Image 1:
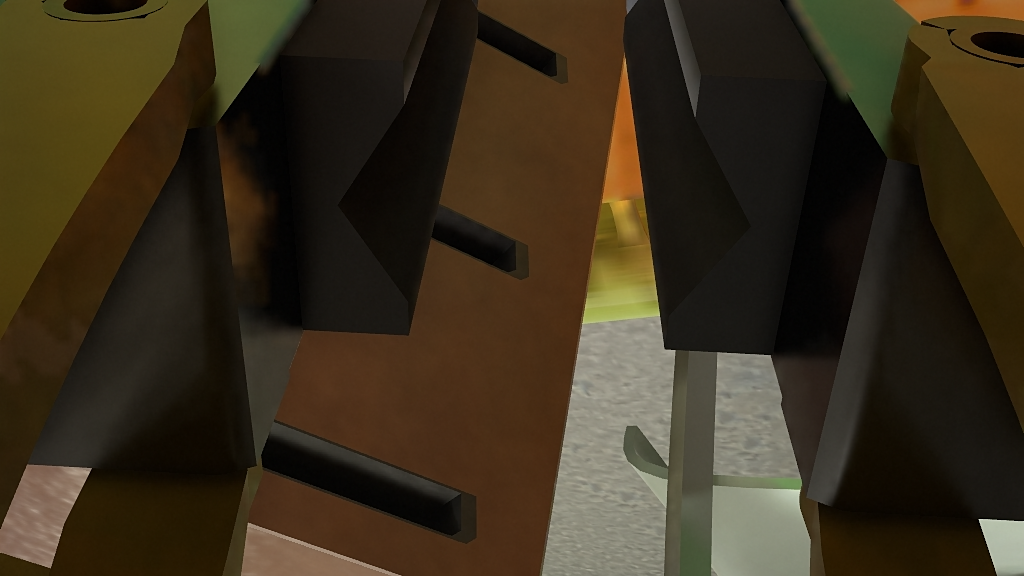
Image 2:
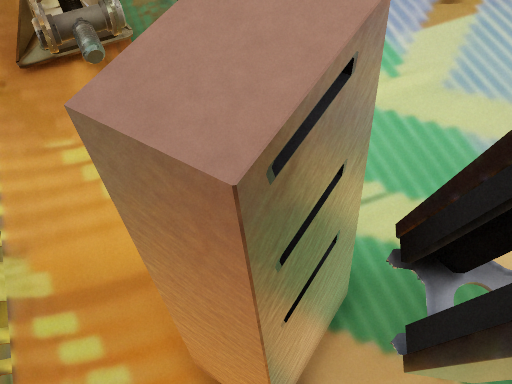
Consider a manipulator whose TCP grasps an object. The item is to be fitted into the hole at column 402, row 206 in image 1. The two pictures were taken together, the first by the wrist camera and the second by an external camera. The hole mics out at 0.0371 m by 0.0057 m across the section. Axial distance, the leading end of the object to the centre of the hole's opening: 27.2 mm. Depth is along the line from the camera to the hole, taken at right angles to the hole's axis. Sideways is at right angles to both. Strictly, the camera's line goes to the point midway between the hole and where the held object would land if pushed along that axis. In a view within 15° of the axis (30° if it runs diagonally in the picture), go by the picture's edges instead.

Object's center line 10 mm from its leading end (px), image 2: (423,302)
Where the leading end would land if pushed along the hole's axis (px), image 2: (304,256)
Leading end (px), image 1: (551,21)
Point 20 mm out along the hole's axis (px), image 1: (465,126)

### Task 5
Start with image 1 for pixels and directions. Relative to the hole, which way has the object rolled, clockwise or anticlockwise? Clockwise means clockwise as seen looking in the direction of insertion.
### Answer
Anticlockwise

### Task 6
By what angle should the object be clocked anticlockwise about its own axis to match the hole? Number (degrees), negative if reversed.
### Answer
-5.3
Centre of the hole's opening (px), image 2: (313,213)

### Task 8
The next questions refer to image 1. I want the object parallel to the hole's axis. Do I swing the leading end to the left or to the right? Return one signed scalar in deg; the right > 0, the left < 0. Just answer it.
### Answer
-28.9

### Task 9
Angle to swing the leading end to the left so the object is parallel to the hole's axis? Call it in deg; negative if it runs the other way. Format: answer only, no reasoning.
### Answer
28.9
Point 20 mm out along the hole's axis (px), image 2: (379,244)
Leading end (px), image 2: (388,299)
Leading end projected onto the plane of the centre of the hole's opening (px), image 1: (460,135)

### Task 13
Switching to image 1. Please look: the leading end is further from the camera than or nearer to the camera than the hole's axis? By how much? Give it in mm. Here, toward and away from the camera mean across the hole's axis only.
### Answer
17.5 mm further

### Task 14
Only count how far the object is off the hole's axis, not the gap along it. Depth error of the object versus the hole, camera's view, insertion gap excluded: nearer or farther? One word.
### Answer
farther
